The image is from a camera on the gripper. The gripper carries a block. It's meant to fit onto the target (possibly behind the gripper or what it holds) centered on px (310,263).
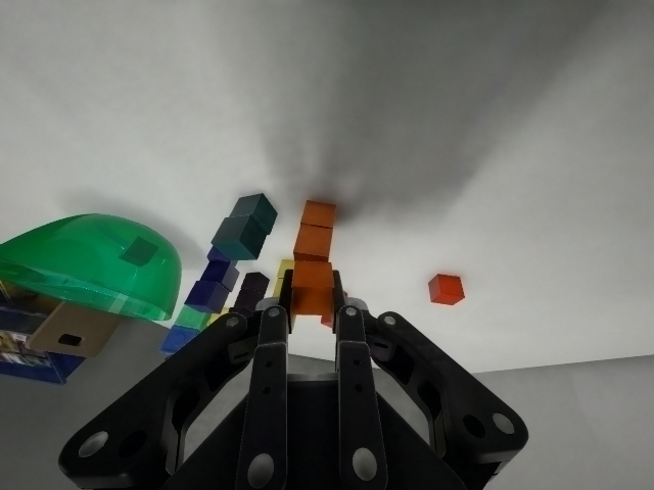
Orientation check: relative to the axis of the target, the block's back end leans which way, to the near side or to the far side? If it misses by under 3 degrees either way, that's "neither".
Near side
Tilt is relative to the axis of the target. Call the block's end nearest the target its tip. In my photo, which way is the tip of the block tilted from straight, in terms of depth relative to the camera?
Away from the camera
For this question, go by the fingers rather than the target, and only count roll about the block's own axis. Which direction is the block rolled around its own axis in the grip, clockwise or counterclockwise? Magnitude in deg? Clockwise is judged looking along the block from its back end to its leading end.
1.8 degrees clockwise
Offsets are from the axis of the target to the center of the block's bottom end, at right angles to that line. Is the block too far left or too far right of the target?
right
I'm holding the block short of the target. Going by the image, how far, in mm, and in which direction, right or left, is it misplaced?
2.9 mm, right
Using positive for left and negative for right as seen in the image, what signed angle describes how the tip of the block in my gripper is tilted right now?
6.7°
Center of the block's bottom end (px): [312, 275]
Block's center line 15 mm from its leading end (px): [312, 289]
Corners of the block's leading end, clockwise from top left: [294, 260], [331, 261], [328, 288], [294, 287]
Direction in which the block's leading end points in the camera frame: [-0.05, -0.53, 0.85]
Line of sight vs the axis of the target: 61.1 degrees
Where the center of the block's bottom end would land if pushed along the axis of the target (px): [314, 263]
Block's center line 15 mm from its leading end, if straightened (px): [308, 294]
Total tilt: 25.2 degrees
